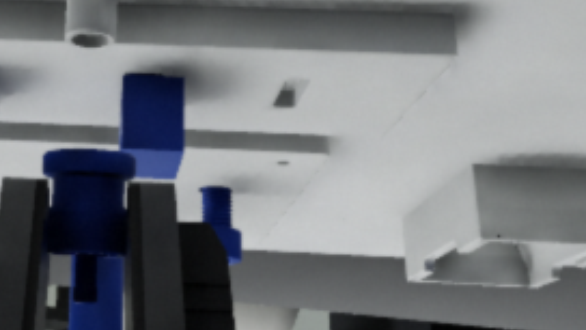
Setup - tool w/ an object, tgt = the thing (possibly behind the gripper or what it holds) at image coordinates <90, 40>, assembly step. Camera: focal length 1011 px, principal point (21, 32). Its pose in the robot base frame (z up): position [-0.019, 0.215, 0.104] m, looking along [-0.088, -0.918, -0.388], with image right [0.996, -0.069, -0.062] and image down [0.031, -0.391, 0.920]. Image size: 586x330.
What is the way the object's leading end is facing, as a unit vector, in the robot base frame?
[-0.01, 0.15, -0.99]
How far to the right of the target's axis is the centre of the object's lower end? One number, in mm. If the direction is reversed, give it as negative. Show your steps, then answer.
Leading end at (89, 154), target at (90, 40)
Gap along the axis ≈ 19.2 mm
Pushed straight on, it lands at (93, 40)
Its miss has a component of 3.0 px to the right
Scale that way ≈ 6.15 px/mm
Offset = 3.0 / 6.15 = 0.5 mm
Final answer: 0.5
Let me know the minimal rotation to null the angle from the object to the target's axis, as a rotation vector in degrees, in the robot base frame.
[-9, 0, 0]
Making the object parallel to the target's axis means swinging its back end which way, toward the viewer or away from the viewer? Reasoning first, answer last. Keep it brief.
If it were straight, the object would be seen about 74° from end-on
It's seen about 83° from end-on
Its back end leans 83 - 74 = 9° away from the viewer, so its leading end points toward the viewer
Final answer: toward
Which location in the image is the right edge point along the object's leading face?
(136, 156)
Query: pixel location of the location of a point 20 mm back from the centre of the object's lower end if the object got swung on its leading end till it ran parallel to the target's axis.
(84, 285)
